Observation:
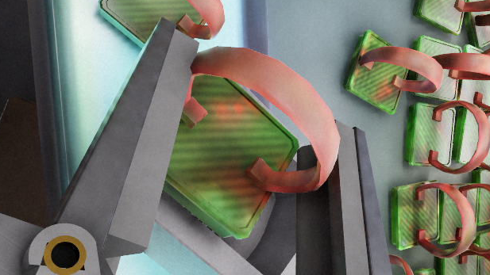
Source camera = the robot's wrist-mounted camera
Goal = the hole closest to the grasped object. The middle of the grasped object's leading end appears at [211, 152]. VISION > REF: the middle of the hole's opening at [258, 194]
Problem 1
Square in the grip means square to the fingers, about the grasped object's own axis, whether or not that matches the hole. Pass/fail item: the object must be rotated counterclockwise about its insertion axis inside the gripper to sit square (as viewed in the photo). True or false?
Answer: True

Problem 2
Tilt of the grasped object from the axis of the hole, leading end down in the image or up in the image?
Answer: Down

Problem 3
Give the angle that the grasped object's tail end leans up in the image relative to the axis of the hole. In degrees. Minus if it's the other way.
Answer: 4.7

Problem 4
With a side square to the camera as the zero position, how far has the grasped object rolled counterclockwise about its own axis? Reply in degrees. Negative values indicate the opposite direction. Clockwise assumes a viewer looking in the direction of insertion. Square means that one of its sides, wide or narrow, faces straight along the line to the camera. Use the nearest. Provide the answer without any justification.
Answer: 19.9

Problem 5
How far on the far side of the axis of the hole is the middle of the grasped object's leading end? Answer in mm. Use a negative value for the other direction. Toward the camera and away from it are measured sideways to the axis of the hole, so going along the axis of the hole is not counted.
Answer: -17.4

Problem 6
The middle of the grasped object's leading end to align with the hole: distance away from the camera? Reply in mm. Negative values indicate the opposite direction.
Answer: 17.4

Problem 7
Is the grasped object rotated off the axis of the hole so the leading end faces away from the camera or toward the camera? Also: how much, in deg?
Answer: Away, 1.5°

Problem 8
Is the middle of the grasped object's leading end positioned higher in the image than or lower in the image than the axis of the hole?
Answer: Higher

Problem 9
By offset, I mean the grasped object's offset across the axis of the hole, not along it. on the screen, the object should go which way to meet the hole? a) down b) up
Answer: a

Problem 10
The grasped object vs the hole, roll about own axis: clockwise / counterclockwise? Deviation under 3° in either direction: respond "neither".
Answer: neither

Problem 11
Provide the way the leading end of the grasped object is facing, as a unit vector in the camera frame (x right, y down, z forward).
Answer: [-0.50, 0.30, 0.81]

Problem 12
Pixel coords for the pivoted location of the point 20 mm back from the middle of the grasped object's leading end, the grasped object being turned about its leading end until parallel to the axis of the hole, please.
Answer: [244, 138]

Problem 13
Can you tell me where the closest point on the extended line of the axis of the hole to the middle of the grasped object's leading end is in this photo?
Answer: [268, 191]

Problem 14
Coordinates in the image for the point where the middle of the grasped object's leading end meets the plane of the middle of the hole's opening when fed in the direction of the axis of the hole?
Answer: [202, 155]
